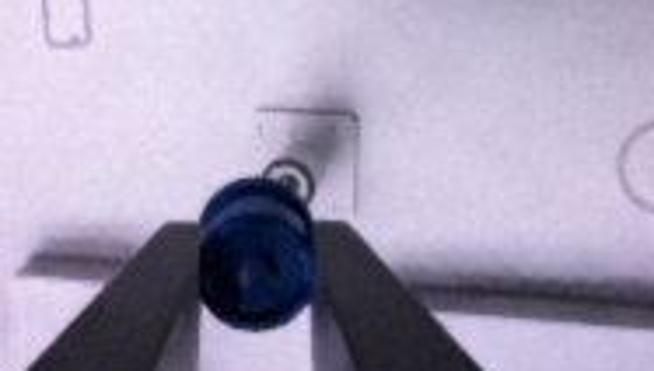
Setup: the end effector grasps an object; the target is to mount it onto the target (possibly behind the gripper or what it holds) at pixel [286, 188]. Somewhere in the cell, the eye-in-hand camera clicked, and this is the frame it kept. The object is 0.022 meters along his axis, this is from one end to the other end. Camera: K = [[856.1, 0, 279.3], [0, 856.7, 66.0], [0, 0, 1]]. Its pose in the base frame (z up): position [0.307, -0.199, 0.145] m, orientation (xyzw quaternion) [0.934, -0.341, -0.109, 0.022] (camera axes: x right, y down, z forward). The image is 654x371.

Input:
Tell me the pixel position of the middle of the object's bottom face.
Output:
[256, 232]
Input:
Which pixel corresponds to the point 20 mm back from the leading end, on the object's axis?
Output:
[255, 291]
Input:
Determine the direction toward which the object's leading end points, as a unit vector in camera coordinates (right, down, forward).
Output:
[-0.03, -0.11, 0.99]
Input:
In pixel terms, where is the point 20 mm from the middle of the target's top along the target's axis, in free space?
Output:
[257, 229]
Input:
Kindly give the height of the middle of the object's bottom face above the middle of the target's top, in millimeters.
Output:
19.8 mm
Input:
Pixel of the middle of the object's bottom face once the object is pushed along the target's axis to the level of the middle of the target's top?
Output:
[285, 191]
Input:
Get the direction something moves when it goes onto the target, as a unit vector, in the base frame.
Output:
[0.00, 0.00, -1.00]
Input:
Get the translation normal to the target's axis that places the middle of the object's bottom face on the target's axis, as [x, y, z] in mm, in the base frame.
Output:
[0.4, 0.3, 0.0]
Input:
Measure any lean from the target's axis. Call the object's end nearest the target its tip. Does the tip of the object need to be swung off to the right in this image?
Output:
Yes.
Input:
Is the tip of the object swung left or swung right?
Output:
It's swung left.
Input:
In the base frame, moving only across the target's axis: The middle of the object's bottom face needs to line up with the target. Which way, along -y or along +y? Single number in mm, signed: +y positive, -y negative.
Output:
+0.3
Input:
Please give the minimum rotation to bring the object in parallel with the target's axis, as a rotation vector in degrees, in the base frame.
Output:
[-8, -9, 0]
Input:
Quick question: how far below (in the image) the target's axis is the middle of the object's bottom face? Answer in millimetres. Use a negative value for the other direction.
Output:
+0.5
